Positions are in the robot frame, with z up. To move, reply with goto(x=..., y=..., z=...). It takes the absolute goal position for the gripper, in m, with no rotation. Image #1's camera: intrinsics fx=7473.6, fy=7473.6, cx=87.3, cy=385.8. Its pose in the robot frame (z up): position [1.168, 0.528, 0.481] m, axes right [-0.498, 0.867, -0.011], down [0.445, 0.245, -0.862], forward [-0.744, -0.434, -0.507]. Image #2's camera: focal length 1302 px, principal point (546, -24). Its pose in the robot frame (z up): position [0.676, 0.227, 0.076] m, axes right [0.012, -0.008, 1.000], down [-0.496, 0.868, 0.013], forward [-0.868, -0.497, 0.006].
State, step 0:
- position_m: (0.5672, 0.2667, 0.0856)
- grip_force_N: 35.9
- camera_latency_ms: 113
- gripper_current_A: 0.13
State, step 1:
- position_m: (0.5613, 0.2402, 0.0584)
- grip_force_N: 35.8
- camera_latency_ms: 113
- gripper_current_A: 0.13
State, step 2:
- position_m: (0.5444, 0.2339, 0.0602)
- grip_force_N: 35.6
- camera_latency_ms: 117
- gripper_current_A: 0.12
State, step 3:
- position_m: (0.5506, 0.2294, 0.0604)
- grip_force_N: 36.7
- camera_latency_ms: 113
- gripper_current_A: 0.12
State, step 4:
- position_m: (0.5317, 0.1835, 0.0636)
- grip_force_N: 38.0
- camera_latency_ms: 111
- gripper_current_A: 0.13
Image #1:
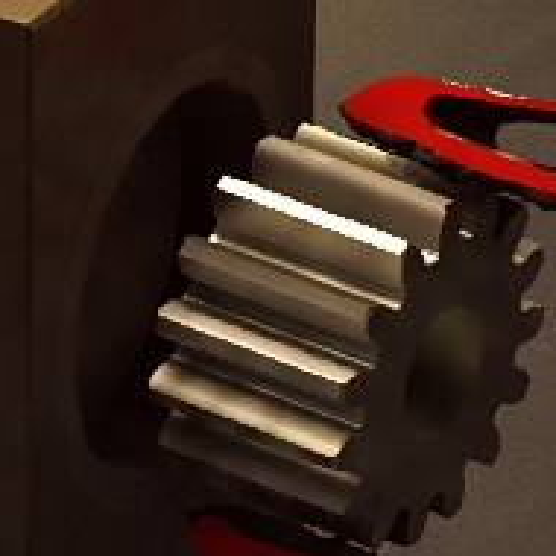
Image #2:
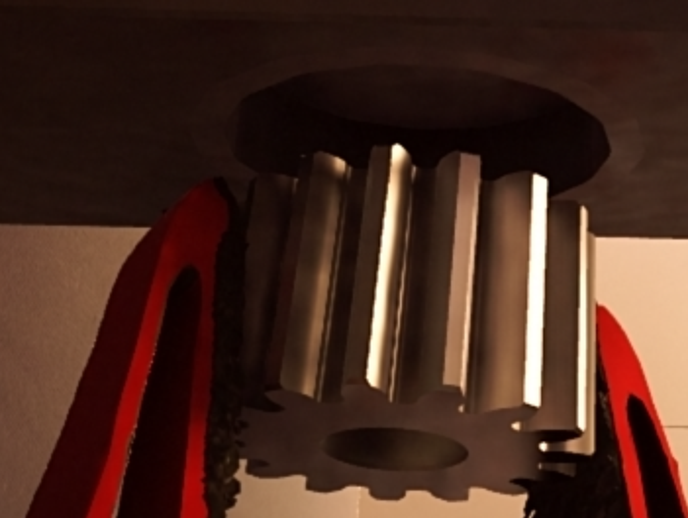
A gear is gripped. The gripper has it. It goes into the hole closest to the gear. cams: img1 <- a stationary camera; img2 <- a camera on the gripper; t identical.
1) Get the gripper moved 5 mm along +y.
goto(x=0.5317, y=0.1885, z=0.0636)
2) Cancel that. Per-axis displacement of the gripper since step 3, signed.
(-0.0189, -0.0459, 0.0032)
